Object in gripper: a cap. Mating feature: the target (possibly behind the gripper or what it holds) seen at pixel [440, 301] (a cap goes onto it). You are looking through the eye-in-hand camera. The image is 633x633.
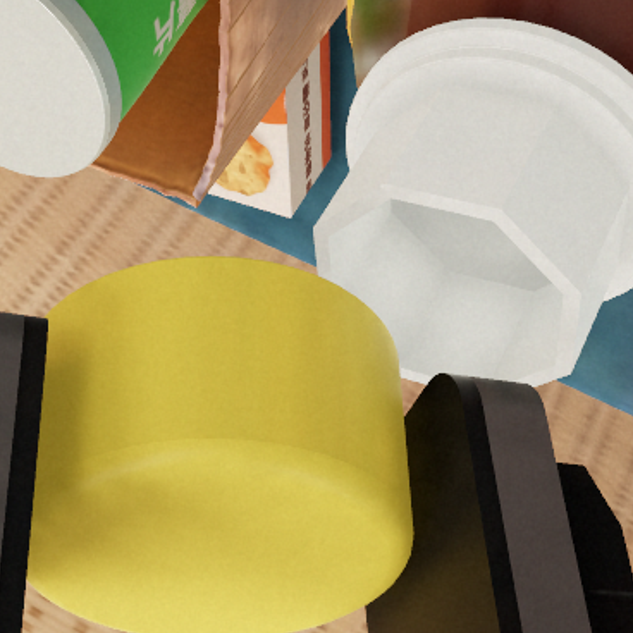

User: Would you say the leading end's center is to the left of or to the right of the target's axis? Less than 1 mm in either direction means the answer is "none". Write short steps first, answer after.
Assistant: Leading end at (212, 378), target at (440, 301)
Gap along the axis ≈ 16.7 mm
Pushed straight on, it lands at (296, 247)
Its miss has a component of 151.4 px to the left
Scale that way ≈ 11.24 px/mm
Offset = 151.4 / 11.24 = 13.5 mm
=> Left

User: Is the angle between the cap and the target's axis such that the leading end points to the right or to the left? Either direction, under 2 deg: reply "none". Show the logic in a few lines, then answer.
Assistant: Leading end at (212, 378)
10 mm back along its center line: (212, 482)
If it were straight, that would be at (154, 468)
The difference has a component of 56.7 px to the right
At about 12.67 px/mm, that's 56.7 / 12.67 = 4.5 mm
Its back end leans asin(4.5 / 10) = 27° that way, so its leading end points to the left
=> Left

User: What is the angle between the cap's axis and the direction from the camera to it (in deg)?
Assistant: 54 deg

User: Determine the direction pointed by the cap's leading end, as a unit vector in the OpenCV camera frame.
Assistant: [-0.01, -0.84, 0.55]

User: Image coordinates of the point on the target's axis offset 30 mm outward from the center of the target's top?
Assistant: (295, 574)

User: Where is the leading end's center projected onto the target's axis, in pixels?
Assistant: (365, 442)
